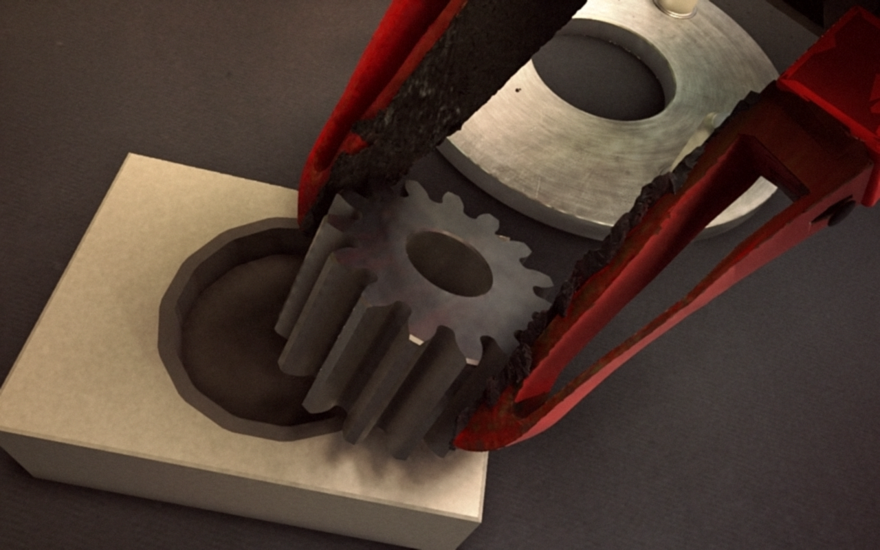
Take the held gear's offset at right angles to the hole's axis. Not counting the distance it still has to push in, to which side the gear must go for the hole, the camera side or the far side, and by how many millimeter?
To the far side, 10.7 mm.
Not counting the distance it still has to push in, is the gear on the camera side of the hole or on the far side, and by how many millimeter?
On the camera side, 10.7 mm.
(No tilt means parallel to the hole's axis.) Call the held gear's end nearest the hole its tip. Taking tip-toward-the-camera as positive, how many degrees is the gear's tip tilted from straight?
17 degrees
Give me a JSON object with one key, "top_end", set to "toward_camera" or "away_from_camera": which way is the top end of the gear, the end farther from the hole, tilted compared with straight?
{"top_end": "away_from_camera"}
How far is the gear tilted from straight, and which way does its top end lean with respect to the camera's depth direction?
17 degrees, top end away from the camera
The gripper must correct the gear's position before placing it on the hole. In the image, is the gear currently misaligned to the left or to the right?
To the right
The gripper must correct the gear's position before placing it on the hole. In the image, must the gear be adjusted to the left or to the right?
To the left
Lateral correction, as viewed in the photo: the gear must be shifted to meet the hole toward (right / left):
Left
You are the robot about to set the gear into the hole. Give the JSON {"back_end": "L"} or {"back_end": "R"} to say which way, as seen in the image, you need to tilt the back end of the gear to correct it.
{"back_end": "L"}
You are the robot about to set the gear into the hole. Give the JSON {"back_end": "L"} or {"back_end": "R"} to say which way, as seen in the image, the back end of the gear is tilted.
{"back_end": "R"}
